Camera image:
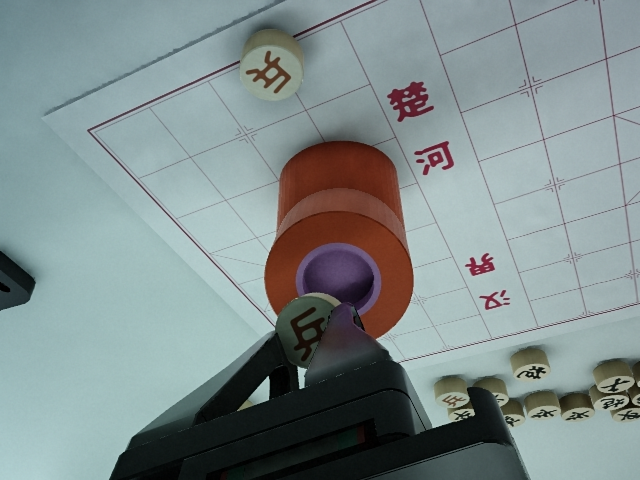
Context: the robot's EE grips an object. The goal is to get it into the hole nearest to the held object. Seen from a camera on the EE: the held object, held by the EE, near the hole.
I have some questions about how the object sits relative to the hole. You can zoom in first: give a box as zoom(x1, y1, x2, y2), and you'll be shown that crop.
zoom(240, 180, 430, 370)
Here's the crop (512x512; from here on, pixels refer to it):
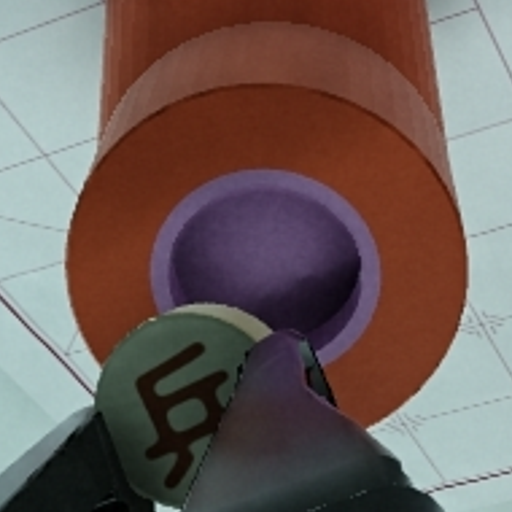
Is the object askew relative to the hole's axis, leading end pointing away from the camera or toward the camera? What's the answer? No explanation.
away
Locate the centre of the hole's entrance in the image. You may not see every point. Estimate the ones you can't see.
(264, 277)
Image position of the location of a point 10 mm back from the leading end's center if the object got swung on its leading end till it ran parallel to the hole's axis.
(204, 435)
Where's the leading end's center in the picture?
(209, 396)
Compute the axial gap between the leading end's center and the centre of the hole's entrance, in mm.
21.0 mm
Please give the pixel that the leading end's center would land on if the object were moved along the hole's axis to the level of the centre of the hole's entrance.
(219, 325)
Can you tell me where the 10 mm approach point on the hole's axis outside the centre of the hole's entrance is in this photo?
(262, 307)
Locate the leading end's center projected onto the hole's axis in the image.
(258, 344)
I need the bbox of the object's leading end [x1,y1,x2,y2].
[118, 303, 302, 490]
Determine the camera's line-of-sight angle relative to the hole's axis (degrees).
25°
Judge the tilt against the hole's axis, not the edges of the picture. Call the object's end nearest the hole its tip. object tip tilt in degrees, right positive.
10
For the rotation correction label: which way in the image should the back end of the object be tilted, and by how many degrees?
Right, 10°
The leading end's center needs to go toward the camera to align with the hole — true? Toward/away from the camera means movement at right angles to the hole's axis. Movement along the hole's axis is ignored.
yes
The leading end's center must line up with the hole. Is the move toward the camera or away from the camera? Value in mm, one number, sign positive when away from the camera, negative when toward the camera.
-8.4
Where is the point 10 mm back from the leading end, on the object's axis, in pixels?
(193, 409)
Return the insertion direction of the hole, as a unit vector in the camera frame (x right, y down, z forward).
[0.07, -0.35, 0.94]
